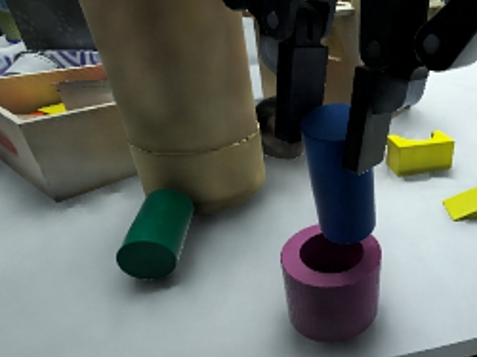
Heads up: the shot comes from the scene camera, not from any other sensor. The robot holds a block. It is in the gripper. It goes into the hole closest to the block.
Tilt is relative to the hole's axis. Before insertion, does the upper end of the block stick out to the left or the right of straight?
left

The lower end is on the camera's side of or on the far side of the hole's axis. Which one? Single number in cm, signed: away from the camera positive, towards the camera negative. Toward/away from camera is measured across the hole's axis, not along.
0.57

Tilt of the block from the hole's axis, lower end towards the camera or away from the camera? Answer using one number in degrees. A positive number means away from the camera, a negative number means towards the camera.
10

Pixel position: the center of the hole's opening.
(332, 251)

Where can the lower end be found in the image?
(348, 223)

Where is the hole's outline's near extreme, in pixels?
(331, 273)

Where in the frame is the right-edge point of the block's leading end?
(376, 221)

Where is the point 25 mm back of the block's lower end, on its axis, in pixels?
(344, 187)

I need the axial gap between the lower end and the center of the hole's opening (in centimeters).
1.37

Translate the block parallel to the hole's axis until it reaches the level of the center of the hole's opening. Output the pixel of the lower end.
(348, 243)

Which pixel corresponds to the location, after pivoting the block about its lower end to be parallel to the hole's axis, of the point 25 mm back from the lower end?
(347, 182)
